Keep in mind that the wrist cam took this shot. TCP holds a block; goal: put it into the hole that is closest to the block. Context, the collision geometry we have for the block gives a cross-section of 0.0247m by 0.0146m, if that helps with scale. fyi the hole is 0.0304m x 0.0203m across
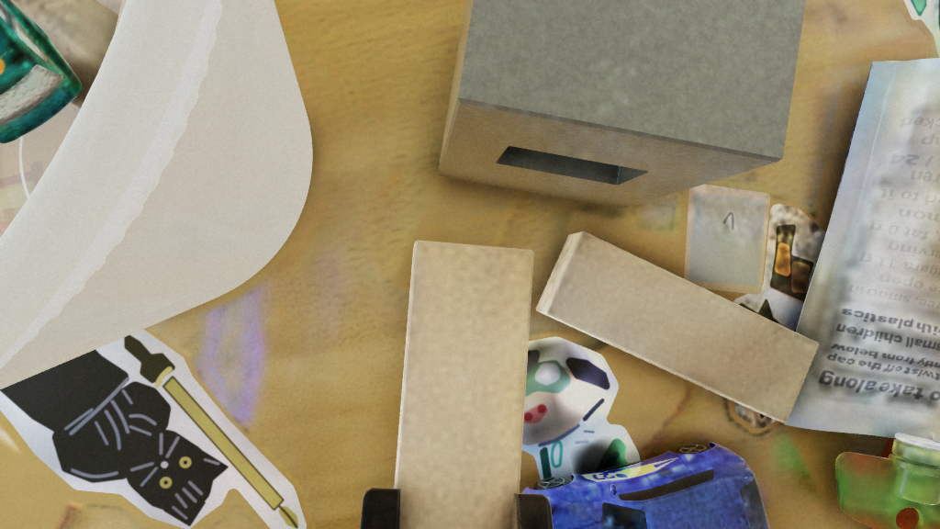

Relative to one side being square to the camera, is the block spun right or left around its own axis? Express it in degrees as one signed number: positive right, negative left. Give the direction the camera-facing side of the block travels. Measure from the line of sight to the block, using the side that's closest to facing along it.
6
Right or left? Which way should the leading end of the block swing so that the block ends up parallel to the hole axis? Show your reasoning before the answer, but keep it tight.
Leading end at (471, 248)
50 mm back along its center line: (454, 486)
If it were straight, that would be at (434, 479)
The difference has a component of 21.8 px right
At about 4.74 px/mm, that's 21.8 / 4.74 = 4.6 mm
Its rear end leans asin(4.6 / 50) = 5° that way, so its leading end points left
So: Right
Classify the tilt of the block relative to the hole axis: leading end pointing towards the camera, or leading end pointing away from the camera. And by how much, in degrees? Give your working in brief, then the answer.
Leading end at (471, 248)
50 mm back along its center line: (454, 486)
If it were straight, that would be at (434, 479)
The difference has a component of 4.6 px towards the camera
At about 1.57 px/mm, that's 4.6 / 1.57 = 2.9 mm
Its rear end leans asin(2.9 / 50) = 3° that way, so its leading end points away from the camera
So: Away, 3°
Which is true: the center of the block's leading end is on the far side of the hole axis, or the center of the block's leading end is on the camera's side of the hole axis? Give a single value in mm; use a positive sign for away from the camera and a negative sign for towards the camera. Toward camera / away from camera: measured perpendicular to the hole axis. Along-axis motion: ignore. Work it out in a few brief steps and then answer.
Leading end at (471, 248), hole at (567, 167)
Gap along the axis ≈ 21.8 mm
Pushed straight in, it lands at (487, 149)
Its miss has a component of 6.0 px towards the camera
Scale that way ≈ 0.97 px/mm
Offset = 6.0 / 0.97 = 6.2 mm
So: -6.2
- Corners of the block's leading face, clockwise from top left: (414, 239), (534, 249), (521, 256), (413, 247)
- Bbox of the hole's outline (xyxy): [495, 145, 649, 185]
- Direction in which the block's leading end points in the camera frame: [0.07, -0.99, 0.09]
